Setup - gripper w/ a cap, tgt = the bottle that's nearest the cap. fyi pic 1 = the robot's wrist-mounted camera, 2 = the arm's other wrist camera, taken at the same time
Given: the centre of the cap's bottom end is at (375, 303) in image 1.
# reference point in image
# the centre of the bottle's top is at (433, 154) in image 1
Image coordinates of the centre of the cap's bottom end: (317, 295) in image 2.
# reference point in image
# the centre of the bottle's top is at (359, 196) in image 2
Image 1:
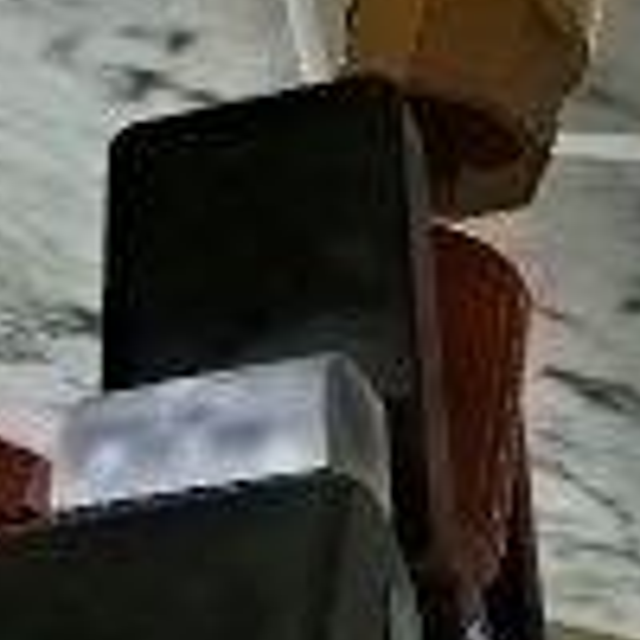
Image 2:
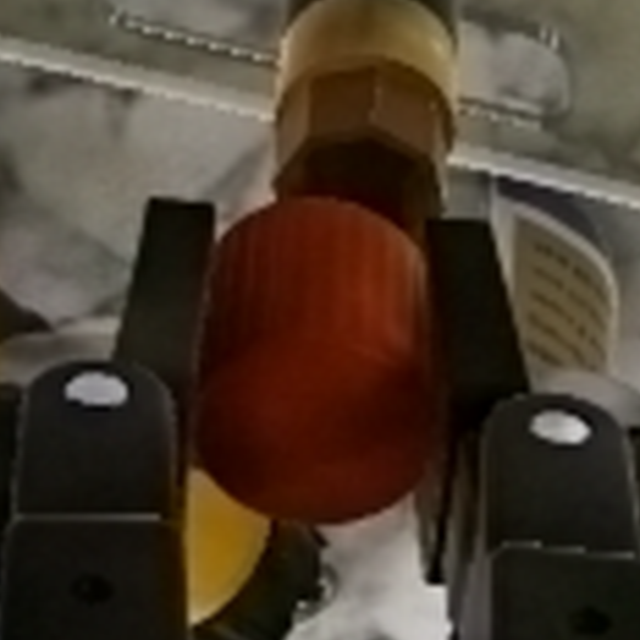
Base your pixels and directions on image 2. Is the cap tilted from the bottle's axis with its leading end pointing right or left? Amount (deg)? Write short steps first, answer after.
Leading end at (317, 295)
20 mm back along its center line: (313, 416)
If it were straight, that would be at (305, 439)
The difference has a component of 6.0 px right
At about 11.09 px/mm, that's 6.0 / 11.09 = 0.5 mm
Its rear end leans asin(0.5 / 20) = 1° that way, so its leading end points left
Final answer: left, 1°

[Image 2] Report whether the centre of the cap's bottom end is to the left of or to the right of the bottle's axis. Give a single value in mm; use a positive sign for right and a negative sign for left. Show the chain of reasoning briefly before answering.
Leading end at (317, 295), bottle at (359, 196)
Gap along the axis ≈ 16.3 mm
Pushed straight on, it lands at (326, 196)
Its miss has a component of 32.8 px left
Scale that way ≈ 9.35 px/mm
Offset = 32.8 / 9.35 = 3.5 mm
Final answer: -3.5

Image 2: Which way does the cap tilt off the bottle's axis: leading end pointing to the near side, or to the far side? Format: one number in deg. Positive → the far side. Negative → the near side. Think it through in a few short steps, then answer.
If it were straight, the cap would be seen about 41° from end-on
It's seen about 33° from end-on
Its rear end leans 41 - 33 = 8° to the near side, so its leading end points to the far side
Final answer: 8
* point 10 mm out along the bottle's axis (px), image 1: (410, 259)
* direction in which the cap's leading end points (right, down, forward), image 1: [0.08, -0.83, 0.55]
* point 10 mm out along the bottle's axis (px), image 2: (355, 255)
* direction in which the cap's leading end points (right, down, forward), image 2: [-0.03, -0.52, 0.85]
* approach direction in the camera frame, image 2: [0.01, -0.64, 0.77]
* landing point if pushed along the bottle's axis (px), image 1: (415, 128)

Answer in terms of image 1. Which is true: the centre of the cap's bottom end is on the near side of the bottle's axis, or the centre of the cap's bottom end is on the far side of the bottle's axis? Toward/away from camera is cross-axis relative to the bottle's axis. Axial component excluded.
near side
